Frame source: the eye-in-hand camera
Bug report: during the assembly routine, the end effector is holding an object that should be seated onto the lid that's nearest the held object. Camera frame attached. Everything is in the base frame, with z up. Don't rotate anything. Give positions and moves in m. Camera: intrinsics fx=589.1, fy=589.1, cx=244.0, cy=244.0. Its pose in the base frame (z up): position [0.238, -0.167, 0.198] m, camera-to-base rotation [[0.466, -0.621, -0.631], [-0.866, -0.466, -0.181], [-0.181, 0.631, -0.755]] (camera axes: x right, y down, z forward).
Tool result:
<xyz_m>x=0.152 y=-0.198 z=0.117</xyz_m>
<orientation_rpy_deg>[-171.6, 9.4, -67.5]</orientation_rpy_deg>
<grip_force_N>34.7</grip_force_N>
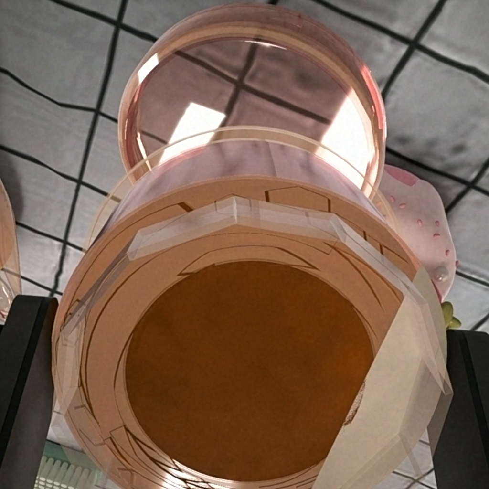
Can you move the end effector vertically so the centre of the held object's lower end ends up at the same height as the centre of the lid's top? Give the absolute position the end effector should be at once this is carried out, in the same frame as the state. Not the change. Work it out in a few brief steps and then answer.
Now at x=0.152 y=-0.198 z=0.117
Move by x=0.000 y=0.000 z=-0.026
x: 0.152 + 0.000 = 0.152
y: -0.198 + 0.000 = -0.198
z: 0.117 - 0.026 = 0.091
Answer: x=0.152 y=-0.198 z=0.091
